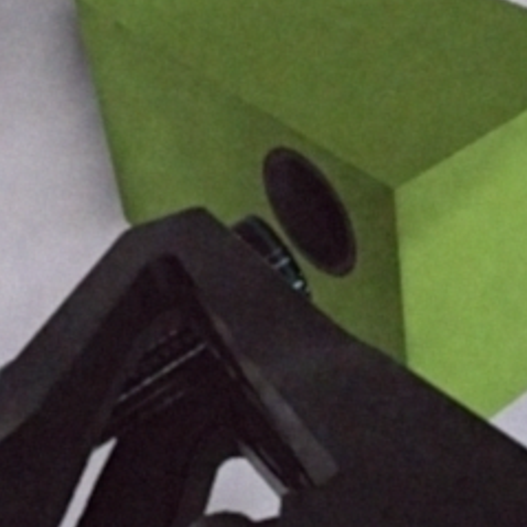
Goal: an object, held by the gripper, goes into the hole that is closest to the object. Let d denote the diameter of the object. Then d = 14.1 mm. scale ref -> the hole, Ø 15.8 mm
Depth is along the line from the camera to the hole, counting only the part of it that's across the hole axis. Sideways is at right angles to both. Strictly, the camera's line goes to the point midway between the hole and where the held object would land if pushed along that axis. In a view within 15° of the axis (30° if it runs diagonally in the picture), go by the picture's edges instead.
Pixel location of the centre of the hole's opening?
[307, 212]
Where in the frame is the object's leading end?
[282, 259]
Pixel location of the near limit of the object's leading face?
[295, 253]
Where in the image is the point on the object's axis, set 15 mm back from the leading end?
[179, 324]
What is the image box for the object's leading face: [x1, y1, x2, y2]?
[250, 210, 316, 309]
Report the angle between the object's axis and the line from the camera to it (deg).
76.3 deg
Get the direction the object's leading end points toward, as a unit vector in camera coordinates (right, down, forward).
[0.84, -0.48, 0.24]
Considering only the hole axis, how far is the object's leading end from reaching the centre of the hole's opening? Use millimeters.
8.2 mm
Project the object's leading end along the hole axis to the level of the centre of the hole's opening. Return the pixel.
[332, 229]
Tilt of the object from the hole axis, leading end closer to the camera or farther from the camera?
Closer
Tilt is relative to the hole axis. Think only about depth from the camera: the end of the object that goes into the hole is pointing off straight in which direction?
Toward the camera
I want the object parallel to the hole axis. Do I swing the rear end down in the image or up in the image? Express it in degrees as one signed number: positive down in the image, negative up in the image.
-1.3
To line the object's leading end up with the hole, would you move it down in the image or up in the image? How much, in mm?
Up, 3.5 mm
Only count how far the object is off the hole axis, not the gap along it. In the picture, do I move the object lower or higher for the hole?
Move it higher in the picture.
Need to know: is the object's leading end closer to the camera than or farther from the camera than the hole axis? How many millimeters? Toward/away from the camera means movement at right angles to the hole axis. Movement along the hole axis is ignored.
Closer, 3.5 mm
